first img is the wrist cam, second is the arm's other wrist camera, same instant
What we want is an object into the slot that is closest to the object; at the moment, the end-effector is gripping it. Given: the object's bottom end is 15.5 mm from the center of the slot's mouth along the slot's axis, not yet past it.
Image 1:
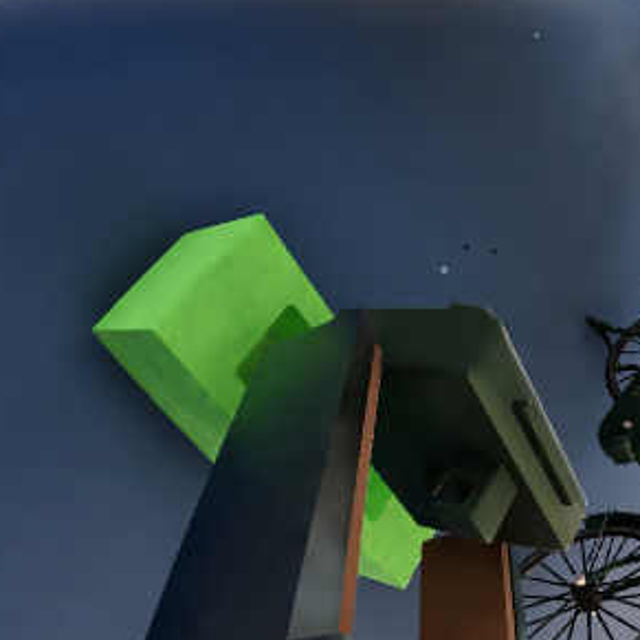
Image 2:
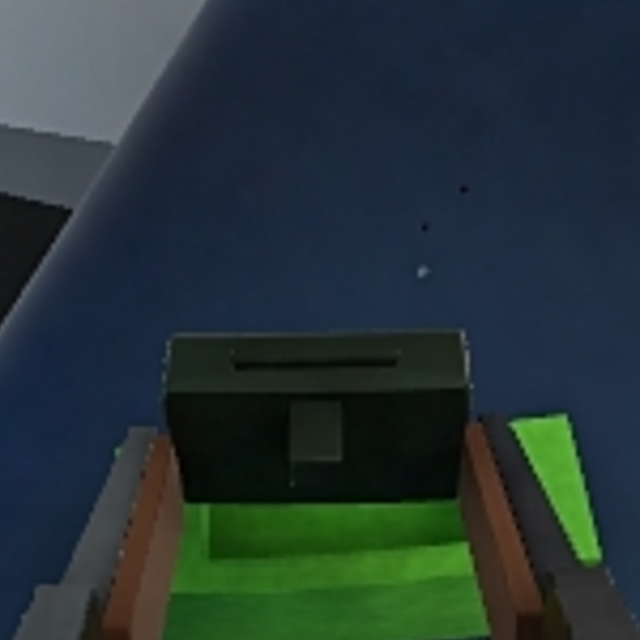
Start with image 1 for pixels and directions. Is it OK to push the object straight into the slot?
Not yet. Twist the object 3 degrees anticlockwise, as seen from its back end. Shift the object 3.0 mm away from the viewer. Then push it straight in.
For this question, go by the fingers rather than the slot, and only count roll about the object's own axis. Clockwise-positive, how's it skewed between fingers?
+2°
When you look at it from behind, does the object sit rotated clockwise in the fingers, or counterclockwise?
clockwise
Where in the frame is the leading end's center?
(382,426)
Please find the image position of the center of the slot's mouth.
(334,422)
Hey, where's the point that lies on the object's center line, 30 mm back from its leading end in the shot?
(536,441)
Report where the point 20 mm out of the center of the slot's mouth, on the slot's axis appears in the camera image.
(413,432)
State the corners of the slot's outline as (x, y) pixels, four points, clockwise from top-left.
(291,300), (413,458), (374,525), (232,371)
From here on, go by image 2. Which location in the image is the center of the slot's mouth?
(339,507)
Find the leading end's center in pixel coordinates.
(321,469)
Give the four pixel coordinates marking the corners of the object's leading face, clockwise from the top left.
(189,434), (453,430), (460,502), (182,506)
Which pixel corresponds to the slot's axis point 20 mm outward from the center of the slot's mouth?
(337,446)
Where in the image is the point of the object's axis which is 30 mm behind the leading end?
(315,356)
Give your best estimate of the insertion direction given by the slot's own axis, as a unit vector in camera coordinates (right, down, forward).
[0.04, 0.78, 0.62]
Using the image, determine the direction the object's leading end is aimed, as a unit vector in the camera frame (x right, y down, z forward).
[0.04, 0.78, 0.62]
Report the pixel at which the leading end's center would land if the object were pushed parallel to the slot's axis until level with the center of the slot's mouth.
(323,515)
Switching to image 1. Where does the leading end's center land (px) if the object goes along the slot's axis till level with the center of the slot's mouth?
(322,418)
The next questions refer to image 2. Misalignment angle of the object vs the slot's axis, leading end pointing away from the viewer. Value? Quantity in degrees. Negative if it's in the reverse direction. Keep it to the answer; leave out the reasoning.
0
